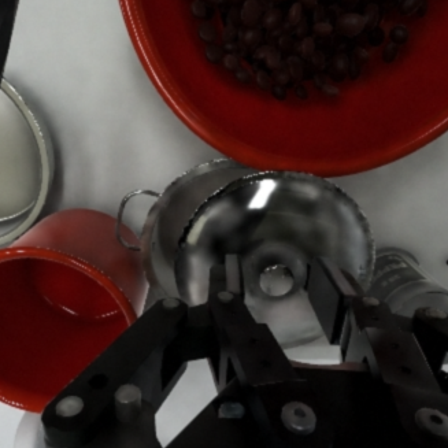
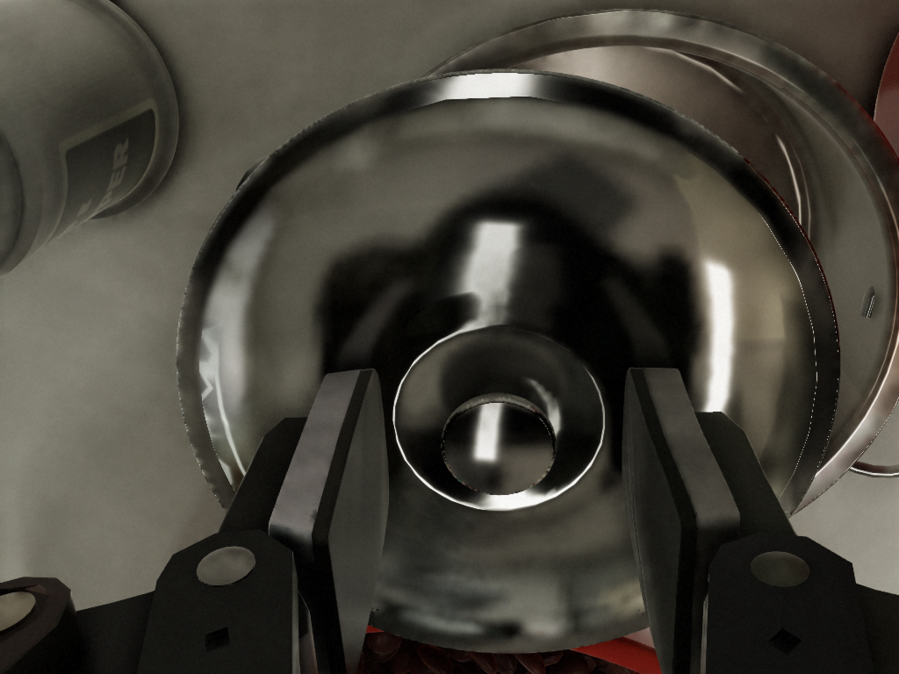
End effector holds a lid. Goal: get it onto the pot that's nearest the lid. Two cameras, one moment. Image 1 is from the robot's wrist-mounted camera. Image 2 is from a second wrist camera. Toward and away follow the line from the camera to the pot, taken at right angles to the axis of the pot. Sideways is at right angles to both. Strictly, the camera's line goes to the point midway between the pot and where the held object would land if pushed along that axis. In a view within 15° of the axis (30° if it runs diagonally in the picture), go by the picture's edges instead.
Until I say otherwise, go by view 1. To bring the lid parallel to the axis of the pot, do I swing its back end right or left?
Right
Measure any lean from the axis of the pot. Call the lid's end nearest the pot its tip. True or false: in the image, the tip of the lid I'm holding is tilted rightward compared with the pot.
True
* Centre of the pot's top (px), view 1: (234, 253)
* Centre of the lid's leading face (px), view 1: (272, 269)
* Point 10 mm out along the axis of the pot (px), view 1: (235, 261)
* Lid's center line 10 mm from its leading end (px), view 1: (276, 279)
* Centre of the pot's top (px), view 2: (605, 330)
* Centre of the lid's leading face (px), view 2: (499, 404)
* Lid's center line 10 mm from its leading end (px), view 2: (498, 441)
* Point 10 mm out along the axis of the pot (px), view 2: (609, 358)
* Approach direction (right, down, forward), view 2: [0.09, -0.44, 0.90]
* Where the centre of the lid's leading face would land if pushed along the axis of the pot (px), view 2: (505, 337)
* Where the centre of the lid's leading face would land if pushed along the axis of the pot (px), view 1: (265, 252)
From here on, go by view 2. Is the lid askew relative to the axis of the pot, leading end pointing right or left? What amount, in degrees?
1° left
